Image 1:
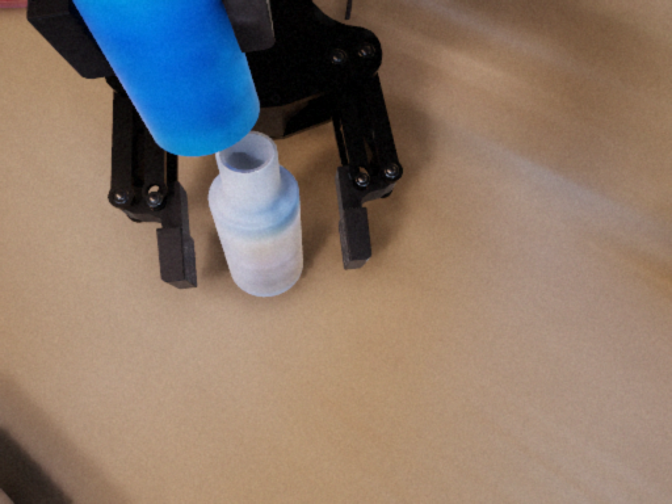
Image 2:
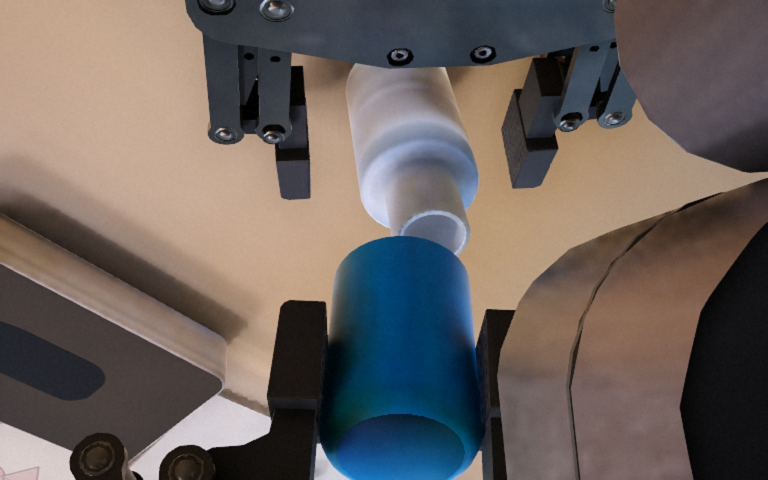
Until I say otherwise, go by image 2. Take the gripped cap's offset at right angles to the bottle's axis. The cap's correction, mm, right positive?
7.8 mm
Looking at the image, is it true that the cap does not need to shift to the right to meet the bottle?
No
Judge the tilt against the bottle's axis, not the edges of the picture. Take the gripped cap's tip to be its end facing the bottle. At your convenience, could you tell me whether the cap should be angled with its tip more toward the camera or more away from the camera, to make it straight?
Toward
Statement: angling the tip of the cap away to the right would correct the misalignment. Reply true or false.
false
